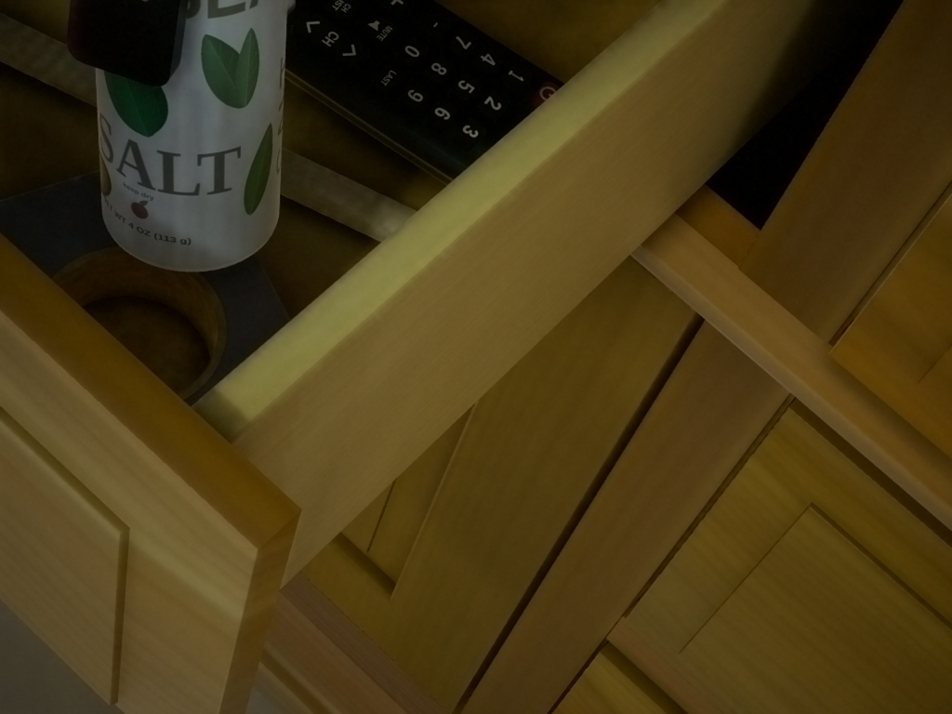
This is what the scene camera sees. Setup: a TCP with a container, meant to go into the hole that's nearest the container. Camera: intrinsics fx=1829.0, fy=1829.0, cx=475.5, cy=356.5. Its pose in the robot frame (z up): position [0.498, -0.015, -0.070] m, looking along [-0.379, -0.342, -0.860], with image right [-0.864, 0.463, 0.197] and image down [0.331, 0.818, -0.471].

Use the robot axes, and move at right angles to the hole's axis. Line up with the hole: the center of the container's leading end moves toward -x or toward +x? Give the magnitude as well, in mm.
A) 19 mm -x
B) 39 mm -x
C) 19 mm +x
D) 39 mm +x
C
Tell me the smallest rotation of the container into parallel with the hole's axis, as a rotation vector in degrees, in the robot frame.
[-15, 2, 0]
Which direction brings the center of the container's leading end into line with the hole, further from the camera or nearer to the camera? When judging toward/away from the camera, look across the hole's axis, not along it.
Nearer
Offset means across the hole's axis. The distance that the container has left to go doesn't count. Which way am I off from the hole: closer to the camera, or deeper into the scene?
Deeper into the scene.
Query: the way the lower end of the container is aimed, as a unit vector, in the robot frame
[0.04, 0.25, -0.97]
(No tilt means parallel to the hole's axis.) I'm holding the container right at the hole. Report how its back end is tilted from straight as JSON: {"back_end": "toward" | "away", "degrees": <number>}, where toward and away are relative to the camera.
{"back_end": "away", "degrees": 14.2}
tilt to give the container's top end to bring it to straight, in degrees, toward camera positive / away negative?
+14.2°
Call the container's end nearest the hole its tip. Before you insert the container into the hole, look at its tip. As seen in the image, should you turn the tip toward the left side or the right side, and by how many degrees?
The left side, 4.7 degrees
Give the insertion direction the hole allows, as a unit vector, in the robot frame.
[0.00, 0.00, -1.00]
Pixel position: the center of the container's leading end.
(191, 214)
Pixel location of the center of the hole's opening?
(130, 327)
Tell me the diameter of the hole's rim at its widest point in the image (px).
176 px
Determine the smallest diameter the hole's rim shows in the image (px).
150 px
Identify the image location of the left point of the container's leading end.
(104, 210)
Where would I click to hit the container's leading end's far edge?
(197, 158)
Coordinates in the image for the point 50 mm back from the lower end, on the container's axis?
(190, 42)
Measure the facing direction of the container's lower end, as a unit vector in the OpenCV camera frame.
[-0.11, 0.68, 0.73]
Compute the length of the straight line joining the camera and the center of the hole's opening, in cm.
44.2 cm
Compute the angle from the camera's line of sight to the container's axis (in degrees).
47.0 deg
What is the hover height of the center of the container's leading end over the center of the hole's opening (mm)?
24 mm
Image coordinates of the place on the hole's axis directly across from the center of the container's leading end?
(134, 276)
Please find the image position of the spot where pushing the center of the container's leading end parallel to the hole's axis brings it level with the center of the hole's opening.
(185, 267)
